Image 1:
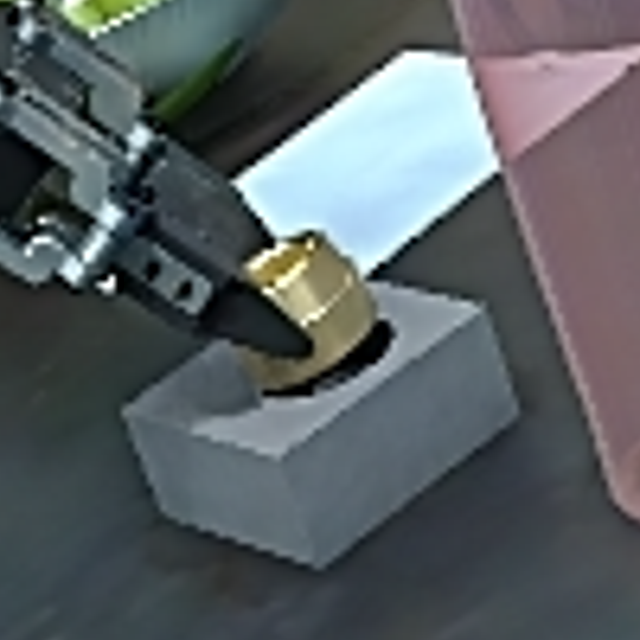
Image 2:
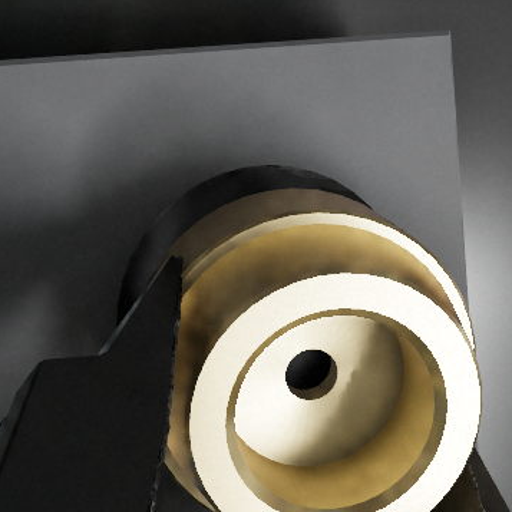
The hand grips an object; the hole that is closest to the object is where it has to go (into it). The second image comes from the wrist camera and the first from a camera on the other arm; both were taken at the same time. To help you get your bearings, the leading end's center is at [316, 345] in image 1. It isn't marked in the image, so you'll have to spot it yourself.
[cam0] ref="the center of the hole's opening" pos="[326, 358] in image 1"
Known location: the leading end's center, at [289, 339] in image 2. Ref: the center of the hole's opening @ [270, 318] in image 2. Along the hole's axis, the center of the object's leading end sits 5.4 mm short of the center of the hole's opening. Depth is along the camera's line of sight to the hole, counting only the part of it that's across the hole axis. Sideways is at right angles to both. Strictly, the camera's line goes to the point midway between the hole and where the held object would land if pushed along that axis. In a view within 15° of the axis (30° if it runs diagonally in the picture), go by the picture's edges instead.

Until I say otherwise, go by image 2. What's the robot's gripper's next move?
Swing the object's rear end 9 degrees up in the image, pivoting on its leading end. Shift the object 1 mm up in the image and 2 mm towards the camera. Then slide it straight in.
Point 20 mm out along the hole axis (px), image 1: [304, 295]
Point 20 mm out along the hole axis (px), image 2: [318, 346]
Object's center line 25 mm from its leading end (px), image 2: [334, 411]
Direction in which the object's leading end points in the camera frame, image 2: [-0.20, -0.23, 0.95]
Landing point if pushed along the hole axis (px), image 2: [277, 332]
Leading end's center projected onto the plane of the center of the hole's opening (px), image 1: [322, 362]

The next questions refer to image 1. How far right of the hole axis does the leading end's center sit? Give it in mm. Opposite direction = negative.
-1
